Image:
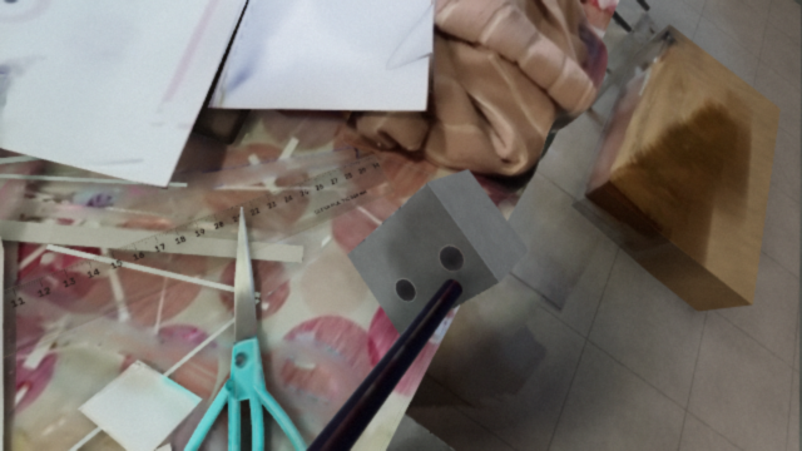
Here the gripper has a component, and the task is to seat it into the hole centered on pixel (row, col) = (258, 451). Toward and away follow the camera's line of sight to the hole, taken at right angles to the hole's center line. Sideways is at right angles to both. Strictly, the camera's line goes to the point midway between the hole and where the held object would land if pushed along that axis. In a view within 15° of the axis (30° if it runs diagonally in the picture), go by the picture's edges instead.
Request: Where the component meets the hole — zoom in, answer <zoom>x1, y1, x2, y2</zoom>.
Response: <zoom>380, 230, 510, 360</zoom>
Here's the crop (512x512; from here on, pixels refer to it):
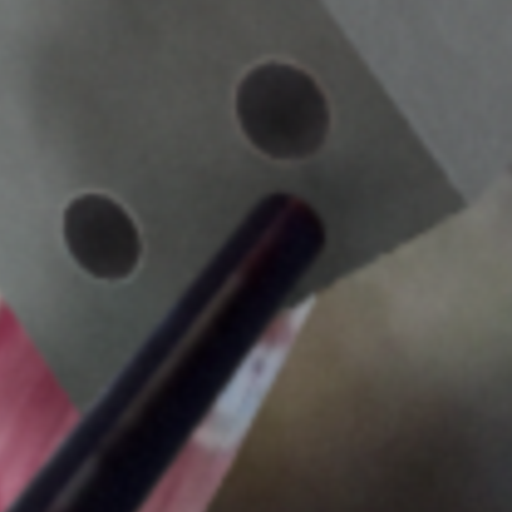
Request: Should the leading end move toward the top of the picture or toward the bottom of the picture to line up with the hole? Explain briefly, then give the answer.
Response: Leading end at x=288, y=227, hole at x=281, y=111
Gap along the axis ≈ 4.8 mm
Pushed straight in, it lands at x=308, y=209
Its miss has a component of 92.8 px toward the bottom of the picture
Scale that way ≈ 9.65 px/mm
Offset = 92.8 / 9.65 = 9.6 mm
Final answer: Up
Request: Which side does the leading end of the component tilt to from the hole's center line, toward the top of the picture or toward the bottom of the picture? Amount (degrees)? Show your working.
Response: Leading end at x=288, y=227
30 mm back along its center line: x=162, y=393
If it were straight, that would be at x=141, y=358
The difference has a component of 41.0 px toward the bottom of the picture
At about 11.78 px/mm, that's 41.0 / 11.78 = 3.5 mm
Its back end leans asin(3.5 / 30) = 7° that way, so its leading end points toward the top of the picture
Final answer: 7° up
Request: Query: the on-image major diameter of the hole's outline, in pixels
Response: 107
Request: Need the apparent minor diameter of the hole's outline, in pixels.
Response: 87
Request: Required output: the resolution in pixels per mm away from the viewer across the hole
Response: 8.0
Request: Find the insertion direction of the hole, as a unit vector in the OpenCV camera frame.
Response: [0.54, -0.25, 0.80]
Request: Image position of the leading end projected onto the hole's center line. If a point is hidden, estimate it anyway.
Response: x=261, y=126
